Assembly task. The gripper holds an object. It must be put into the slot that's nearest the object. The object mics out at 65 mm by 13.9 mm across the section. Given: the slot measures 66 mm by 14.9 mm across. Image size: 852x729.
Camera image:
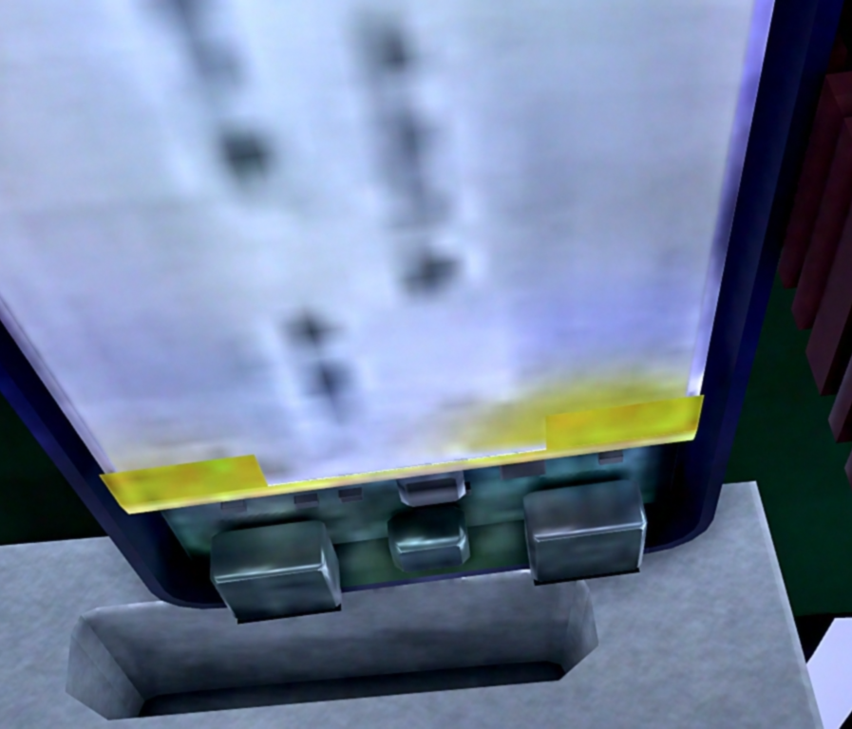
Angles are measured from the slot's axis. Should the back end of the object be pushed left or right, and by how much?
Right, 4°
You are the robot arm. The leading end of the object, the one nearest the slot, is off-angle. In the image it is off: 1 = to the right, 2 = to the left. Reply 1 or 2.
1
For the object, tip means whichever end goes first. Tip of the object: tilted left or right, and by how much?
Right by 4°
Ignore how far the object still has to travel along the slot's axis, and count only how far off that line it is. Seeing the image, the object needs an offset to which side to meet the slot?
The left
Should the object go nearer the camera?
Yes
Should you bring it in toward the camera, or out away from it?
In toward the camera
